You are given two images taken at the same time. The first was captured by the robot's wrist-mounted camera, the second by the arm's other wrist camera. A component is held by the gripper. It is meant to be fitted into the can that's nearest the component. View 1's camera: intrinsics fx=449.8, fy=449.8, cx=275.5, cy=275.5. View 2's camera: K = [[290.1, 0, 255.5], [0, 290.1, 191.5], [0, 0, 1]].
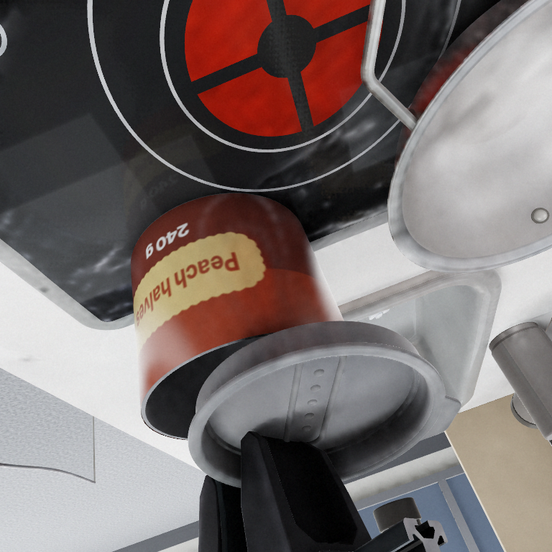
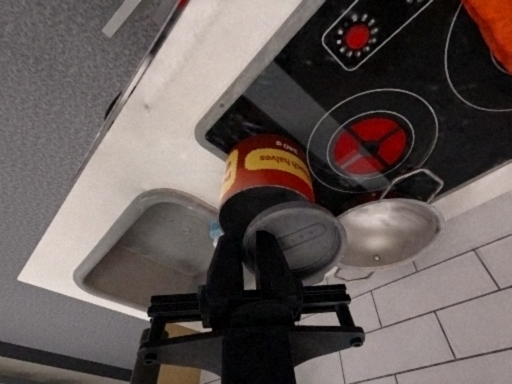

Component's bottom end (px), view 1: (311, 397)
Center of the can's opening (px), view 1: (255, 393)
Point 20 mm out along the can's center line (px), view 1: (272, 461)
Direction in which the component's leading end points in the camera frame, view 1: [-0.16, -0.65, 0.74]
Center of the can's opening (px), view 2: (267, 221)
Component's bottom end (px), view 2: (291, 239)
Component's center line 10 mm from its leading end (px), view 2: (294, 250)
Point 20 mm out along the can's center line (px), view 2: (267, 246)
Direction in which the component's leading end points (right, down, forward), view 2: [-0.08, -0.56, 0.82]
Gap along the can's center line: 9 mm
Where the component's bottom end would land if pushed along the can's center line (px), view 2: (290, 227)
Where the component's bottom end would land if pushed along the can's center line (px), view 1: (301, 367)

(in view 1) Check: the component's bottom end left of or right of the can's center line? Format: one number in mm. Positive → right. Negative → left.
15

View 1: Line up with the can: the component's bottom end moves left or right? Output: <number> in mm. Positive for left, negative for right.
15

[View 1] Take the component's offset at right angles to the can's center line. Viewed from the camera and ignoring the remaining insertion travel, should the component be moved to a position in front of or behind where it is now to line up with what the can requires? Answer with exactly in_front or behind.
behind

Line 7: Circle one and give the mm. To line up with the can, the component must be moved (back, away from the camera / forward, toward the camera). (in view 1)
Back, away from the camera, 8 mm

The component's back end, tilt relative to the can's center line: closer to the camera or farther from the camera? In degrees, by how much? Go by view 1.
Closer, 10°

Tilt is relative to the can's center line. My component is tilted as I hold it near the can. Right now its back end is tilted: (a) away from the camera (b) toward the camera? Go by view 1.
b

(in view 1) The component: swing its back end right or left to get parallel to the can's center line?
Right

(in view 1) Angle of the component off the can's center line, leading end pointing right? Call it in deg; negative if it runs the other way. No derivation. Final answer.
4
